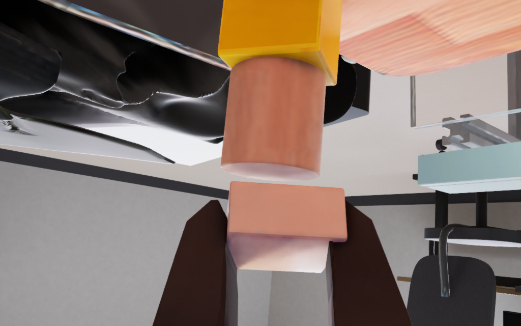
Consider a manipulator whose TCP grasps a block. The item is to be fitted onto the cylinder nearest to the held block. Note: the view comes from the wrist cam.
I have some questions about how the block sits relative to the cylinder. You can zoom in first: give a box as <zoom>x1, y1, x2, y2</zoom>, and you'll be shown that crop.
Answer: <zoom>170, 80, 400, 310</zoom>
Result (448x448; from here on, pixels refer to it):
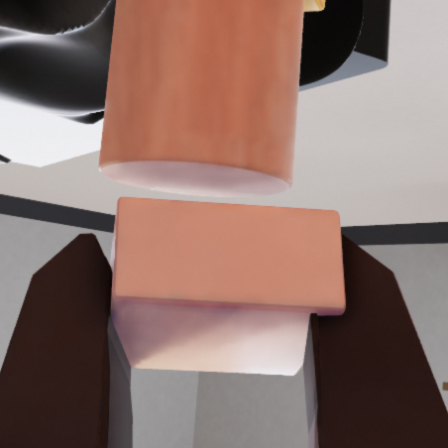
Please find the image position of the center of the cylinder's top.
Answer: (194, 181)
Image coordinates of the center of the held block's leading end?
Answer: (214, 246)
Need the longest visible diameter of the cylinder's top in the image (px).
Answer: 195 px
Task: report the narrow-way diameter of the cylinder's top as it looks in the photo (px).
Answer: 33 px
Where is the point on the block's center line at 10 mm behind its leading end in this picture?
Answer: (214, 310)
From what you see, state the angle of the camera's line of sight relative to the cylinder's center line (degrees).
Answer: 80°
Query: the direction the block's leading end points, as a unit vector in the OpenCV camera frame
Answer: [0.02, -0.87, 0.50]
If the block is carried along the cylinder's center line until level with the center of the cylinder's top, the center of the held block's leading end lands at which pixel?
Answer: (219, 182)
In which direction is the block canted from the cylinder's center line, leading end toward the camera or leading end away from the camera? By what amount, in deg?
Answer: away, 19°
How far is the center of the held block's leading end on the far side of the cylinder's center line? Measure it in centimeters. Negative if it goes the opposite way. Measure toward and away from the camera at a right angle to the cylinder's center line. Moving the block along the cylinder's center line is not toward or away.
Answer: -0.06
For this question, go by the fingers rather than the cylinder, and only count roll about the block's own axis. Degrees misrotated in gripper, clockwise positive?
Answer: +11°
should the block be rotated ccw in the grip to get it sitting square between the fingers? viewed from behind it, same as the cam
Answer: yes
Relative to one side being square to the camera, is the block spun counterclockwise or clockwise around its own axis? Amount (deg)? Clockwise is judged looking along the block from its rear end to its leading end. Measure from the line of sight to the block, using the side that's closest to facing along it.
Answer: clockwise, 8°
